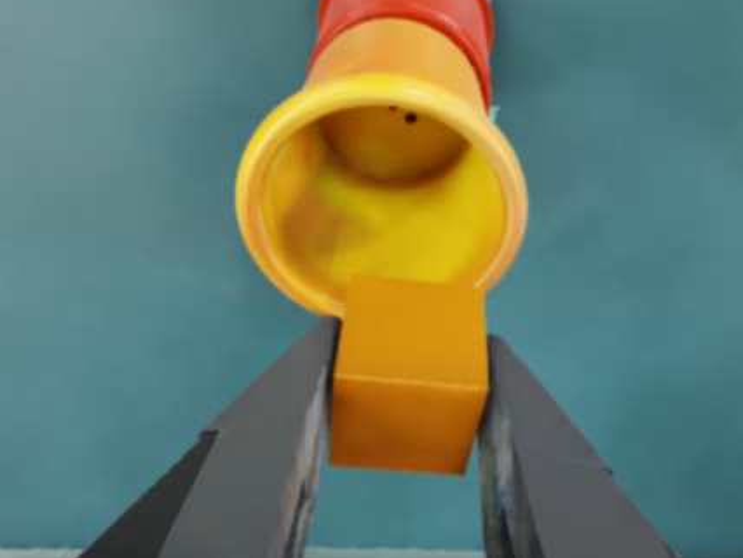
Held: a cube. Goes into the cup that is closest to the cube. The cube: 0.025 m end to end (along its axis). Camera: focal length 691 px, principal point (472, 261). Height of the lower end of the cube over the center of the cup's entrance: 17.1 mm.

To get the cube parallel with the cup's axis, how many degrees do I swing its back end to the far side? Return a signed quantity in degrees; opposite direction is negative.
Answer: -5
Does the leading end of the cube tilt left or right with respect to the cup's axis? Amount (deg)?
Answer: 1 deg right
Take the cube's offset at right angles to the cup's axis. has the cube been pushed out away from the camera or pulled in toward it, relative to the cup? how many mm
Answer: pushed out away from the camera, 12 mm
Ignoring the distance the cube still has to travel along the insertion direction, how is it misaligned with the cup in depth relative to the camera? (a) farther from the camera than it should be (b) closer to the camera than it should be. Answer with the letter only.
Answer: a
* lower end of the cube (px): (410, 325)
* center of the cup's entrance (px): (382, 222)
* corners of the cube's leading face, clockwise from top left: (351, 271), (484, 285), (463, 373), (344, 361)
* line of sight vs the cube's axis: 45 deg
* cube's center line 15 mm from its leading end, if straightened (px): (409, 380)
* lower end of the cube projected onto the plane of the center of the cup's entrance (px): (412, 274)
